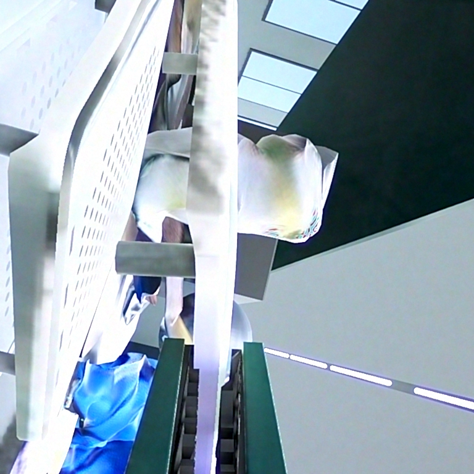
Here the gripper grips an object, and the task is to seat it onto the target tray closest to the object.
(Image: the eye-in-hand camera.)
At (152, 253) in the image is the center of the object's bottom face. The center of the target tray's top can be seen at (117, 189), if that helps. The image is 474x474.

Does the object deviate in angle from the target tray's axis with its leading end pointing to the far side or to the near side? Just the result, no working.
far side
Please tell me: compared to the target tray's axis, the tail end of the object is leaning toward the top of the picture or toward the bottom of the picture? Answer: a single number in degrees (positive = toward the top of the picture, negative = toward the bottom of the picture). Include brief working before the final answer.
Leading end at (152, 253)
20 mm back along its center line: (219, 256)
If it were straight, that would be at (217, 270)
The difference has a component of 14.1 px toward the top of the picture
At about 3.33 px/mm, that's 14.1 / 3.33 = 4.2 mm
Its tail end leans asin(4.2 / 20) = 12° that way, so its leading end points toward the bottom of the picture
Answer: 12
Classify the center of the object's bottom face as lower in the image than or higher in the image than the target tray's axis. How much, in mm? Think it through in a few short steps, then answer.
Leading end at (152, 253), target tray at (117, 189)
Gap along the axis ≈ 15.7 mm
Pushed straight on, it lands at (100, 239)
Its miss has a component of 53.2 px toward the bottom of the picture
Scale that way ≈ 3.31 px/mm
Offset = 53.2 / 3.31 = 16.1 mm
Answer: 16.1 mm lower
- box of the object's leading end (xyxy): [113, 47, 169, 467]
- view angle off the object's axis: 84°
